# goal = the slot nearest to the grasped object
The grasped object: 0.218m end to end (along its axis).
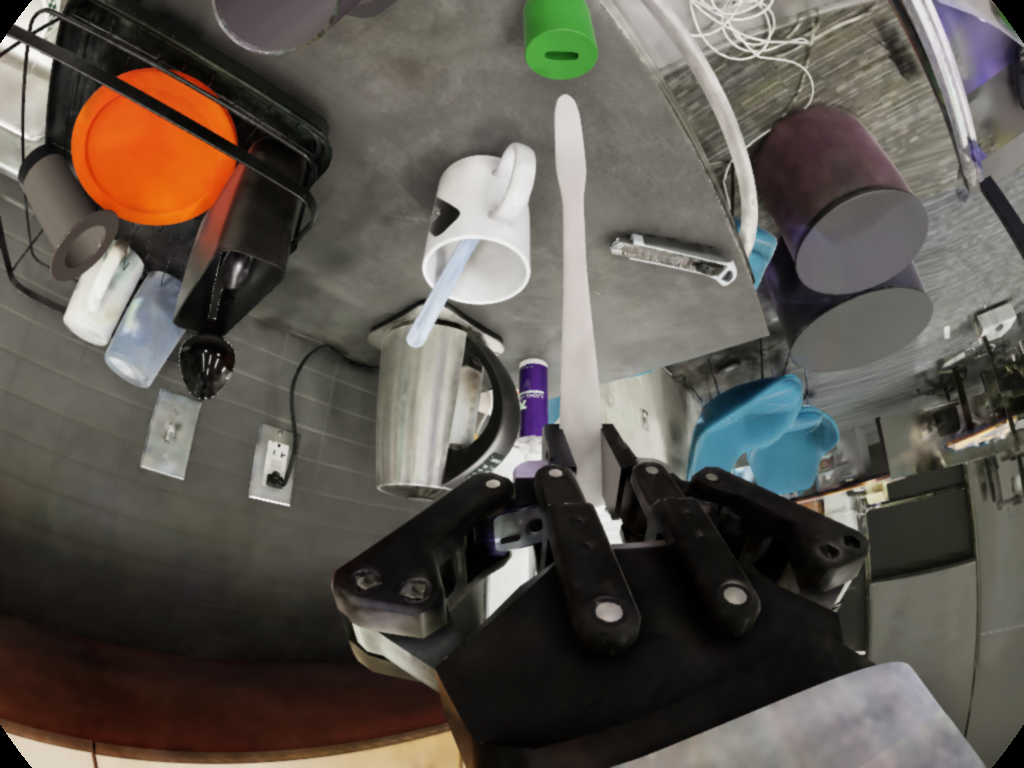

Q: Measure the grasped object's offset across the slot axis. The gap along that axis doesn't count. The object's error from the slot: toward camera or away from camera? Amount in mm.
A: Away from camera, 4.3 mm.

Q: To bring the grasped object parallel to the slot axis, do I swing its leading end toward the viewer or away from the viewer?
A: toward

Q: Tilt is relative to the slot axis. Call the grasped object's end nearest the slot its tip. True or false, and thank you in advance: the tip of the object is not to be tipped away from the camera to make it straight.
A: True
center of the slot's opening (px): [561, 56]
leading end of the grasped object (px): [565, 95]
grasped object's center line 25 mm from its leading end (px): [567, 121]
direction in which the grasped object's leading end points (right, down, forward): [0.02, -0.97, 0.24]
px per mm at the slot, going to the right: 1.6
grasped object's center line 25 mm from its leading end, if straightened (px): [568, 126]
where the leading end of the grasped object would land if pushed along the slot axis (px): [561, 60]
